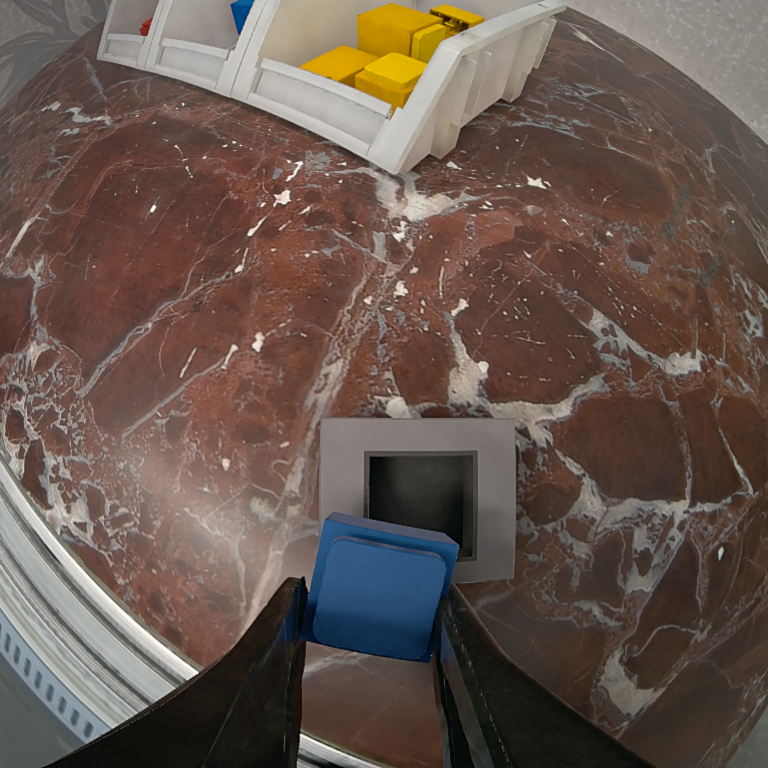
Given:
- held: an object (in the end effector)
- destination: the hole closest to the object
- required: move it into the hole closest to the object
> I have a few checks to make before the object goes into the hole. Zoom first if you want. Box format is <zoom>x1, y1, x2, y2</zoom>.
<zoom>140, 360, 530, 750</zoom>
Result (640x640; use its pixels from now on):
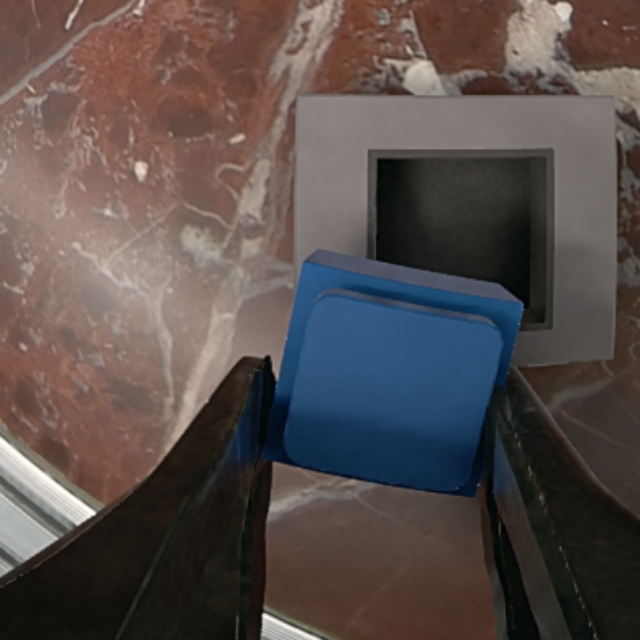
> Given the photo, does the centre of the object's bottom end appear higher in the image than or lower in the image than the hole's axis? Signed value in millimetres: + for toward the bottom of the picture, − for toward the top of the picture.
18.3
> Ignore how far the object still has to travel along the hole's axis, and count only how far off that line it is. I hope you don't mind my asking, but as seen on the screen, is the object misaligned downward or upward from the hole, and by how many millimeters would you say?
Downward, 18.3 mm
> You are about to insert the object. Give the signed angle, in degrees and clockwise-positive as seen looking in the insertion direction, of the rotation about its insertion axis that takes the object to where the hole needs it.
-11°
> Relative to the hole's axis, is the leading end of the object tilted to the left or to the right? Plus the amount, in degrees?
0°
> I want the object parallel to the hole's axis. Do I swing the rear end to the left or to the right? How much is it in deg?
0°
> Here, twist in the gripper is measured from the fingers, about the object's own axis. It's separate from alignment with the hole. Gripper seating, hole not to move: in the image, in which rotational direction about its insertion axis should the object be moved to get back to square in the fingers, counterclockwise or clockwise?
Counterclockwise
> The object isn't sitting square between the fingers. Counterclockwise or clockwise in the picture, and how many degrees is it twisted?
Clockwise, 12°
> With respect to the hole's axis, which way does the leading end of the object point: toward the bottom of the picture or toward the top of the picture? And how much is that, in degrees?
1° down
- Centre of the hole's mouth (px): (462, 243)
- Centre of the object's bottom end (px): (389, 354)
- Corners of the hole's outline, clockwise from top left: (375, 156), (546, 156), (545, 322), (374, 327)
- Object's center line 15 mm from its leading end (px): (390, 380)
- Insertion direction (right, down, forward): [-0.02, 0.21, 0.98]
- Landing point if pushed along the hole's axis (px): (389, 336)
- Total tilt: 2°
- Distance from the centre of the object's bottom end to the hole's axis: 23.0 mm
